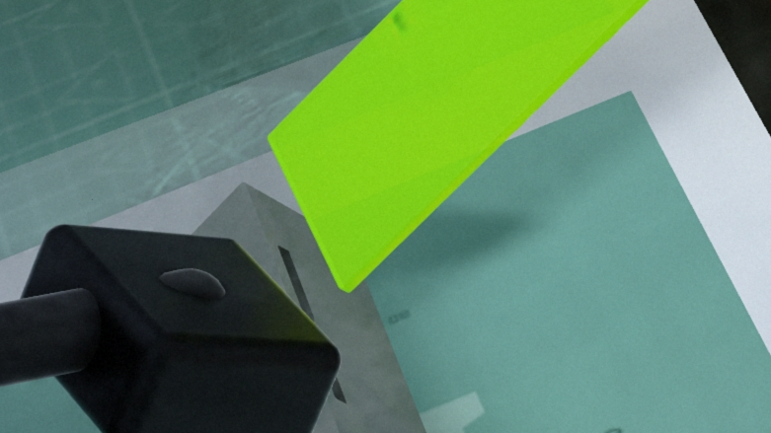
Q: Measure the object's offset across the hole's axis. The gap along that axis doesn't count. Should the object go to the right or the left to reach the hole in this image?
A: The right

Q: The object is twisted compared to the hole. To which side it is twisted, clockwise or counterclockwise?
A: Counterclockwise

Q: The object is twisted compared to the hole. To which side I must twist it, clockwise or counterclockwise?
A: Clockwise

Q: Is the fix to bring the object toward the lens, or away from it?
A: Toward the lens, 22 mm.

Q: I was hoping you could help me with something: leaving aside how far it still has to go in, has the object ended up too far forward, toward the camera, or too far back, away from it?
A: back

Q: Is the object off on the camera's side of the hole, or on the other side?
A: the other side
